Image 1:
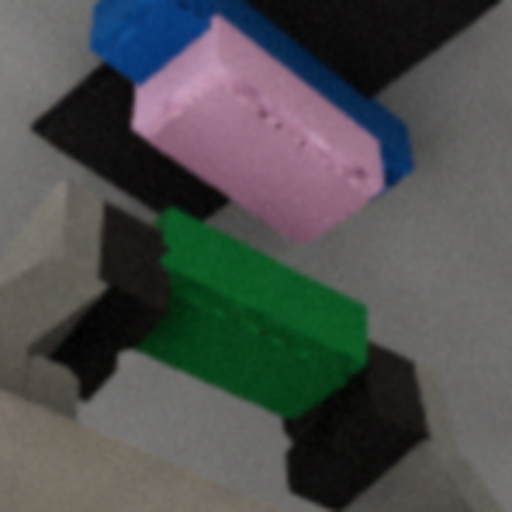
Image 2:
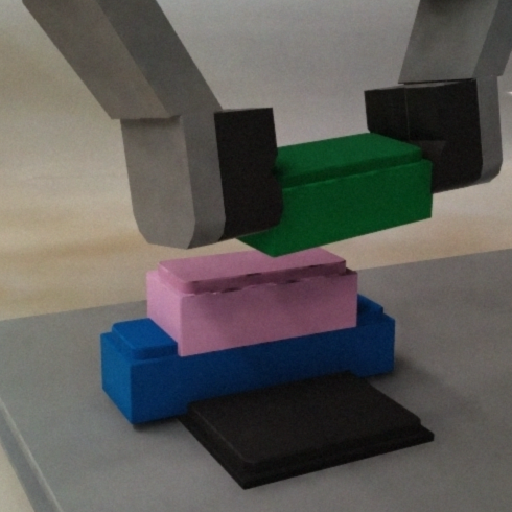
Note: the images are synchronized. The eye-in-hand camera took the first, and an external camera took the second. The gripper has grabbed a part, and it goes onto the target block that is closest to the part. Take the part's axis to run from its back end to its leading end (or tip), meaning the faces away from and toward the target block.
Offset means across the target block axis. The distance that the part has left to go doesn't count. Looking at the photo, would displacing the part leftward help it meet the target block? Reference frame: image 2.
Yes
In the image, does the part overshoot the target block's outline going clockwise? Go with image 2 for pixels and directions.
No.
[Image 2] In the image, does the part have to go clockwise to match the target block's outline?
Yes.
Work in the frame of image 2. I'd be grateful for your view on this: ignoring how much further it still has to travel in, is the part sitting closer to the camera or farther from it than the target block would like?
closer
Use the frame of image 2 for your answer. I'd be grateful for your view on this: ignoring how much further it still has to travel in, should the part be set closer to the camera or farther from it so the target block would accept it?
farther
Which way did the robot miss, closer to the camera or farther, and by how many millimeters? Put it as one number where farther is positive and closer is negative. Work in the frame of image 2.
-8 mm
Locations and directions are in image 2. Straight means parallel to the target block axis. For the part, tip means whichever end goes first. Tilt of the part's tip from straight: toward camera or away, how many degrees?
Away, 5.9°
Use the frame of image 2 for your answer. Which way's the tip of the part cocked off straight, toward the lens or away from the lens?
Away
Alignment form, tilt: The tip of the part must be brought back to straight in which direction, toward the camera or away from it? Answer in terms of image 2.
The tip must be brought back 5.9° toward the camera.
